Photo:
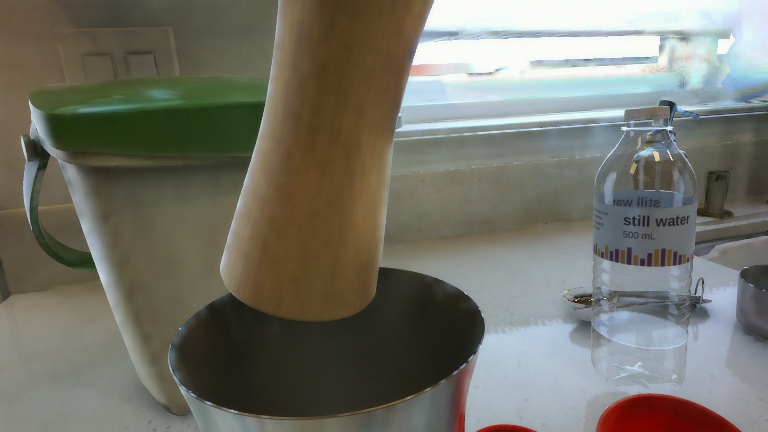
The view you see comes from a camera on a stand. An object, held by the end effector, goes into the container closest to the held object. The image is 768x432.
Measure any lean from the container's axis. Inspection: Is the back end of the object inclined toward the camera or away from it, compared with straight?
The back end is inclined 9° toward the camera.

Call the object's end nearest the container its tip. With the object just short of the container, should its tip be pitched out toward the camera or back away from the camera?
Out toward the camera

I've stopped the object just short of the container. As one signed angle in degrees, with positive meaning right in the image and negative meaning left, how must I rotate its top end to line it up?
-14°

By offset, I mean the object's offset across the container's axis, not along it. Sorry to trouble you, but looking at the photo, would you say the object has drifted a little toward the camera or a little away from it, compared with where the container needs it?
away

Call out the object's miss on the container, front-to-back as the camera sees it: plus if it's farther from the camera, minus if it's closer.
+9.4 mm

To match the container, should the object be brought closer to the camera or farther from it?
Closer

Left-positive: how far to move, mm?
-7.4 mm

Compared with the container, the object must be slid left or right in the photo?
Right
